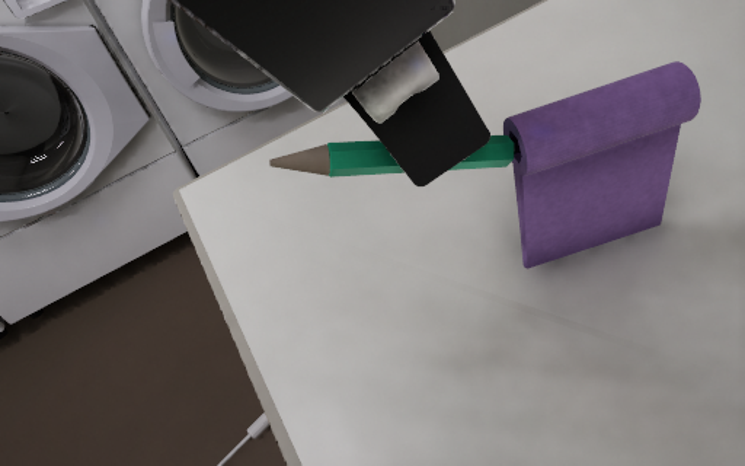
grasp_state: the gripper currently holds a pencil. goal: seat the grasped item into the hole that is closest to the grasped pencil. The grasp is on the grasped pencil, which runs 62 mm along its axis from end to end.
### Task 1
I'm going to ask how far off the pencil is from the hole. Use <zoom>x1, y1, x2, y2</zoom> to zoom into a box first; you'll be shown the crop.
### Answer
<zoom>400, 70, 550, 220</zoom>
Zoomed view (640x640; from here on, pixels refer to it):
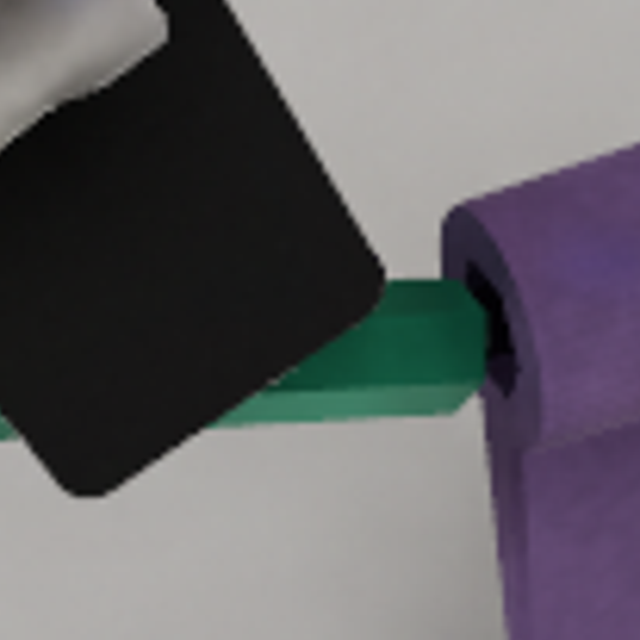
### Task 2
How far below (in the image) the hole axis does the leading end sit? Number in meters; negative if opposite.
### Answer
+0.0004
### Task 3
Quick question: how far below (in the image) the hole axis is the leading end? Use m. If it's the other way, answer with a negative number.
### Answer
+0.0004
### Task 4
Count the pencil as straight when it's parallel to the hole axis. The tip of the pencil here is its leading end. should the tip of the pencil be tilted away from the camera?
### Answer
no
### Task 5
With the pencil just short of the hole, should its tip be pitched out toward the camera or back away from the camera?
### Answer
Out toward the camera
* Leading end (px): (462, 345)
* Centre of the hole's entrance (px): (489, 330)
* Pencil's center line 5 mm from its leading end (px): (387, 349)
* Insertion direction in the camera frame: [0.95, -0.32, -0.01]
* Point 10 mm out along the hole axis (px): (335, 381)
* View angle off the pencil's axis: 63°
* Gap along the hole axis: 0.0018 m
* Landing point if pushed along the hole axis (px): (489, 336)
